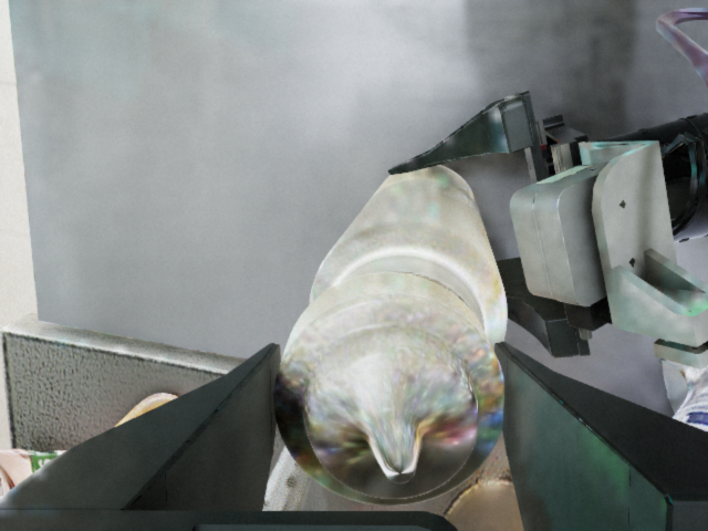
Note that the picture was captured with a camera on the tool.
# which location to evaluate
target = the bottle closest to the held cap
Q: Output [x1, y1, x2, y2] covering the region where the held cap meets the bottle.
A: [170, 121, 580, 531]
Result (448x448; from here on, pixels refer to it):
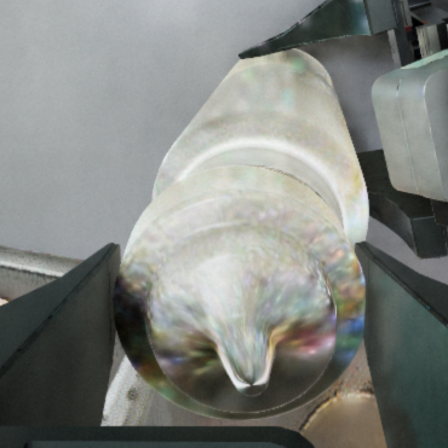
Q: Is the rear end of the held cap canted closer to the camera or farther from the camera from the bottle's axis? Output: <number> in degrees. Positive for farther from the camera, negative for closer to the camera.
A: -3.7
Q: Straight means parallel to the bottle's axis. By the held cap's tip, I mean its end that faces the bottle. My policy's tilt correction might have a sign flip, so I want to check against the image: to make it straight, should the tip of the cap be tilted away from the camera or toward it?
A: The tip should be tilted toward the camera.
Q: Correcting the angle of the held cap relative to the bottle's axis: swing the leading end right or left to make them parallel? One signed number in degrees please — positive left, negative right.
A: -6.8
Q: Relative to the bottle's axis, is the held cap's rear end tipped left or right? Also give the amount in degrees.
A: Right, 6.8°
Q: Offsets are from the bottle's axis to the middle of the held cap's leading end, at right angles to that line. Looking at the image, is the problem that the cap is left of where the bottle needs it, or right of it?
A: It's left of it.
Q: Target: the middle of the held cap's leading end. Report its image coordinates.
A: (237, 273)
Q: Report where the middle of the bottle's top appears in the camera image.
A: (250, 250)
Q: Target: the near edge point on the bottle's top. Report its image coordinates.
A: (268, 162)
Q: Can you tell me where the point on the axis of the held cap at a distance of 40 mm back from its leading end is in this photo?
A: (242, 364)
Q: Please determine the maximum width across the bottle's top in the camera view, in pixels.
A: 186 px
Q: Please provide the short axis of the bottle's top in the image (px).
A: 166 px
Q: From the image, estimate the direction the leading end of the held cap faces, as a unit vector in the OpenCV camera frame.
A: [0.03, -0.25, 0.97]
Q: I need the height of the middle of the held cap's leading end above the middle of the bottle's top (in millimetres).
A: 14 mm
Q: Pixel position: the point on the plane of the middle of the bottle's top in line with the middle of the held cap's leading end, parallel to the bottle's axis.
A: (242, 249)
